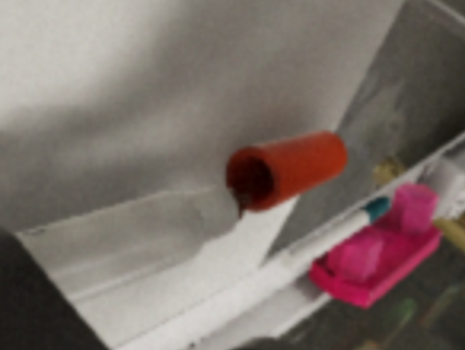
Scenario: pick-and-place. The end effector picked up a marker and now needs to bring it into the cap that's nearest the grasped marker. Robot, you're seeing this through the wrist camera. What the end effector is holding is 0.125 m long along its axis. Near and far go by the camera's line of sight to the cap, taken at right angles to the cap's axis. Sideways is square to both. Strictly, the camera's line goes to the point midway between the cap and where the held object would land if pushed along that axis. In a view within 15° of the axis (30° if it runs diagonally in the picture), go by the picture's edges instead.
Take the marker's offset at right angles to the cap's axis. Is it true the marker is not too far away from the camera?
Yes

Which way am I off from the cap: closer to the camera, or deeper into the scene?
Closer to the camera.
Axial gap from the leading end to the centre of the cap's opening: 8 mm
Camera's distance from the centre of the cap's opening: 19.3 cm

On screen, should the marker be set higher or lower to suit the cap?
higher

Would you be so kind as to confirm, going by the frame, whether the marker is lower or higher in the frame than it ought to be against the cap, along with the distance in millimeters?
Lower, 4 mm
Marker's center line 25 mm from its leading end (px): (180, 224)
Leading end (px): (251, 197)
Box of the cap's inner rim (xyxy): [231, 155, 272, 204]
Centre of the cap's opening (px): (251, 180)
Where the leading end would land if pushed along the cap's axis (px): (270, 190)
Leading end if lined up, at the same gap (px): (231, 187)
